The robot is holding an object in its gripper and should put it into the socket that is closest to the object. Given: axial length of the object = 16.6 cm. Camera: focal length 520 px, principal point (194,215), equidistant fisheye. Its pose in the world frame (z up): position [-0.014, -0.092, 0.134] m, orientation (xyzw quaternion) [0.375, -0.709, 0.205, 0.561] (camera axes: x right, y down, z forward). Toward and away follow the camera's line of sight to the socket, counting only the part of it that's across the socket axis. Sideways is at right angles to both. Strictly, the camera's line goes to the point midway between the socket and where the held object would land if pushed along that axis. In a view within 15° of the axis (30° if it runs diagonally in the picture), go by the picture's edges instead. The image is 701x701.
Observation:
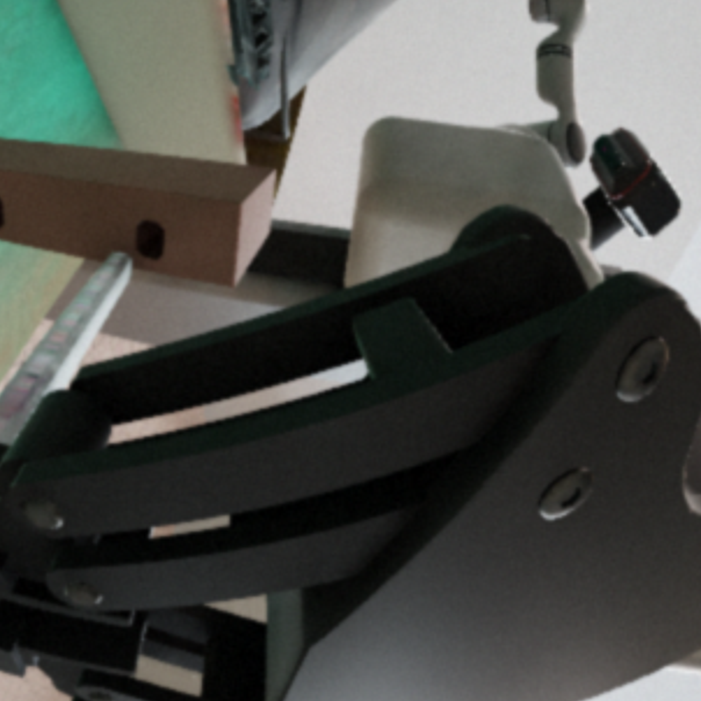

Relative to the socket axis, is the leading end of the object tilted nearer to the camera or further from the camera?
Further

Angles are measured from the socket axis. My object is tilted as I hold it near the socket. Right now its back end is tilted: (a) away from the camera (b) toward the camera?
b

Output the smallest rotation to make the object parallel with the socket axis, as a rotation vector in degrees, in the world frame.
[-12, 5, 2]

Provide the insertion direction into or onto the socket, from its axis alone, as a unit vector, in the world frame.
[-0.43, -0.90, 0.00]

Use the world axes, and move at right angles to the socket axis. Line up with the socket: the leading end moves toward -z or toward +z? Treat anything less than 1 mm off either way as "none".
+z

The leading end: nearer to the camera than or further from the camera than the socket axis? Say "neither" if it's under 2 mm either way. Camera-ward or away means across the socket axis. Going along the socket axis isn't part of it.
Further

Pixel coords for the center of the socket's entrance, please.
(149,240)

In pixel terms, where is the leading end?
(120,266)

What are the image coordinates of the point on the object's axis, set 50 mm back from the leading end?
(67,344)

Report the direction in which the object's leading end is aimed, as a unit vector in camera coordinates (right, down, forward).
[0.09, -0.24, 0.97]

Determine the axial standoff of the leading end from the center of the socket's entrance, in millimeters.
3.8 mm

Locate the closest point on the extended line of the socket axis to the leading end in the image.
(144,244)

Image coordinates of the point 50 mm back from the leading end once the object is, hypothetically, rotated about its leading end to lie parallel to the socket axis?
(22,341)

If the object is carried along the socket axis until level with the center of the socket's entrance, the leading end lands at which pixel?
(125,262)

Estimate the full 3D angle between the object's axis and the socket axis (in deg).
13°
